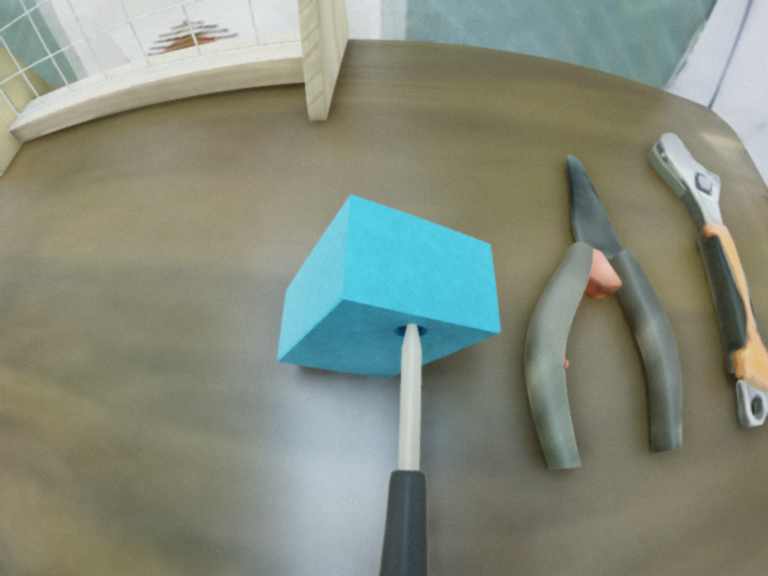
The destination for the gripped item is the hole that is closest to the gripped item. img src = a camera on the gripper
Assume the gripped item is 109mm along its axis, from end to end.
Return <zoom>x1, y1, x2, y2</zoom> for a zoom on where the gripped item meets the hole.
<zoom>320, 290, 500, 470</zoom>
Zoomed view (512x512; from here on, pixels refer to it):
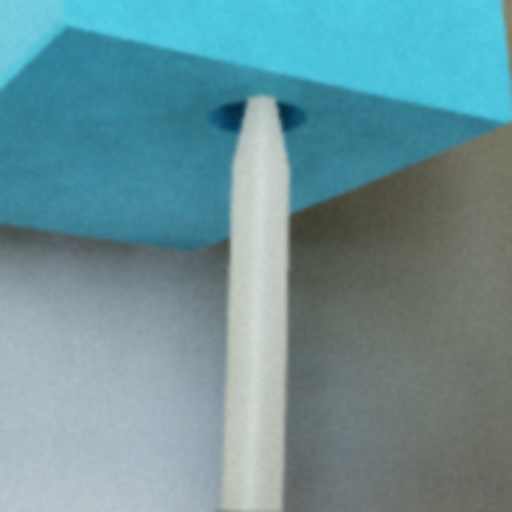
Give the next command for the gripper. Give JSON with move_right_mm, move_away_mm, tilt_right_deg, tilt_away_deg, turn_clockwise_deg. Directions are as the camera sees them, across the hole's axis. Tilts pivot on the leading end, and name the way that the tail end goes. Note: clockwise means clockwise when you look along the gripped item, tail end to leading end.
{"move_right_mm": -0.4, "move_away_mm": 6.6, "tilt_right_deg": 1, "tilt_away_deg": -2, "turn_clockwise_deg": 0}
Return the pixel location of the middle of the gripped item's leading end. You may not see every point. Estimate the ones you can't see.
(261, 100)
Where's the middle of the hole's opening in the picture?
(257, 118)
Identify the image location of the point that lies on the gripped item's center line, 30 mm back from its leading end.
(253, 460)
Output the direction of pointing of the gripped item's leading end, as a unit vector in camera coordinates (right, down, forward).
[0.04, -0.91, 0.41]
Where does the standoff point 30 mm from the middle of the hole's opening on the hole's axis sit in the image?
(256, 453)
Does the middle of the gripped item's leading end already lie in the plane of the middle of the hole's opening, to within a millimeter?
Yes
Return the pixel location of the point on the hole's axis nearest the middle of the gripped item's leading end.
(257, 125)
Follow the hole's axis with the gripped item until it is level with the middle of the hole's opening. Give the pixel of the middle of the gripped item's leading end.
(261, 92)
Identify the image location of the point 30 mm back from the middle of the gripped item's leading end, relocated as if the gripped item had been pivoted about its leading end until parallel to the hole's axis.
(261, 460)
